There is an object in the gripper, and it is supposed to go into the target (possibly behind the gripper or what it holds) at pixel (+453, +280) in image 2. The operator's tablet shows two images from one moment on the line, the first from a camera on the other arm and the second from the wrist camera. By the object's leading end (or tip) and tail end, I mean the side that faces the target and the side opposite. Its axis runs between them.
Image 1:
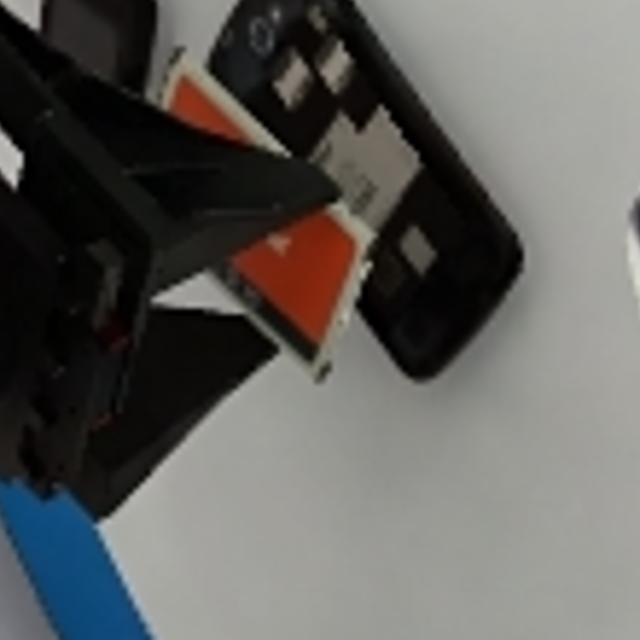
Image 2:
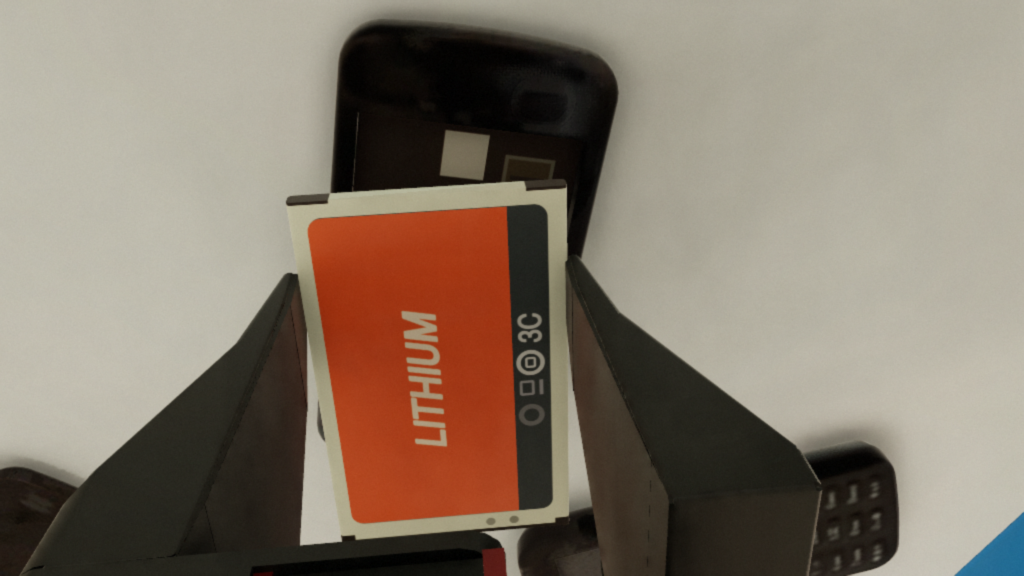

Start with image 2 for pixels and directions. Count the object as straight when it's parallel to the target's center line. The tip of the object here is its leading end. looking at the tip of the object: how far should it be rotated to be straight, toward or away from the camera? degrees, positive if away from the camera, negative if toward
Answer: -5°
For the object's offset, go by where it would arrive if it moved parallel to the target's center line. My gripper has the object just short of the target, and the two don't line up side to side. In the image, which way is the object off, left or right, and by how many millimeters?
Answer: Left, 3.0 mm
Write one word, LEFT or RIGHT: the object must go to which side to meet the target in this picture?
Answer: RIGHT
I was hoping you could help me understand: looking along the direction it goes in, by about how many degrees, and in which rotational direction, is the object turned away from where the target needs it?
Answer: 11° counterclockwise
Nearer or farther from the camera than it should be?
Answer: nearer
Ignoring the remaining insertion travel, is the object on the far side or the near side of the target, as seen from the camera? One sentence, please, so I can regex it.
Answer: It is on the near side.
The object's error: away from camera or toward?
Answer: Toward the camera.
